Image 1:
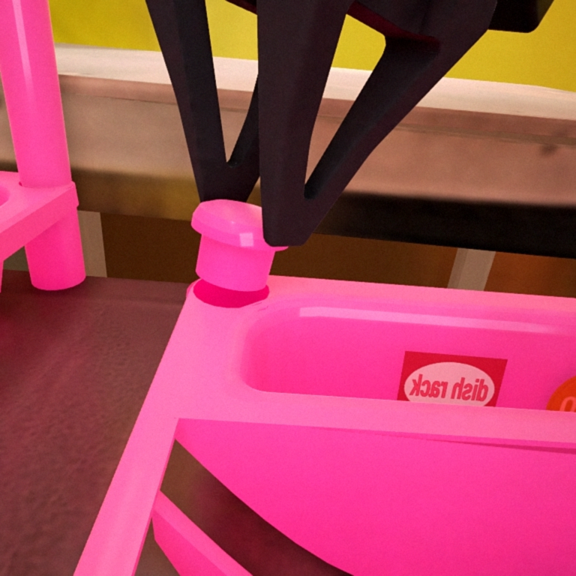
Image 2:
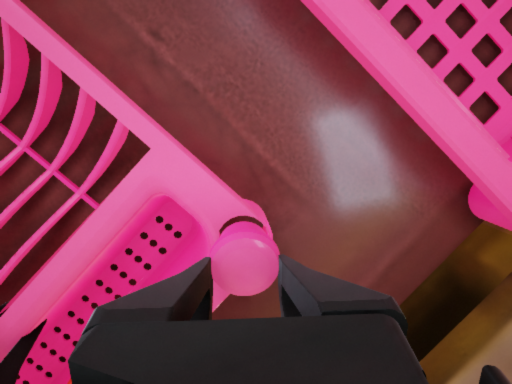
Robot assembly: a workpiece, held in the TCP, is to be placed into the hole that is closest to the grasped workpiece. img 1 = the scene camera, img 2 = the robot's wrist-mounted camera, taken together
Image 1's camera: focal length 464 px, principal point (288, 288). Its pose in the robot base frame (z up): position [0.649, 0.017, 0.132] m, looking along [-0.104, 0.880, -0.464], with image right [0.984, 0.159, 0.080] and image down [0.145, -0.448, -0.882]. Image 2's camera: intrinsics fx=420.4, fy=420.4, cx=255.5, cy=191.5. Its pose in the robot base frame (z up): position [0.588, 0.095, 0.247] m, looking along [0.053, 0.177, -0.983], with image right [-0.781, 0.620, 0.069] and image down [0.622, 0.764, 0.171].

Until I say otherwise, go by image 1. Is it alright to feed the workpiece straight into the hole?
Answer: No. Tilt the workpiece's back end 10° to the left and 7° nearer to the camera, pivoting on its leading end. Then push it straight in.
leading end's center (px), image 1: (231, 276)
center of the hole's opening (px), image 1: (231, 289)
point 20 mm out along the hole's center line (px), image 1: (233, 230)
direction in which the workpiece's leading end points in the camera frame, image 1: [-0.24, 0.91, 0.33]
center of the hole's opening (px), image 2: (242, 240)
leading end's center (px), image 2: (243, 243)
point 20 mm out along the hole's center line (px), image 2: (244, 254)
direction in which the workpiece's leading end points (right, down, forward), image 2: [-0.06, -0.38, 0.92]
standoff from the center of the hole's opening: 5 mm
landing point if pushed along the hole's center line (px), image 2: (243, 240)
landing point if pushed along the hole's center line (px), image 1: (231, 289)
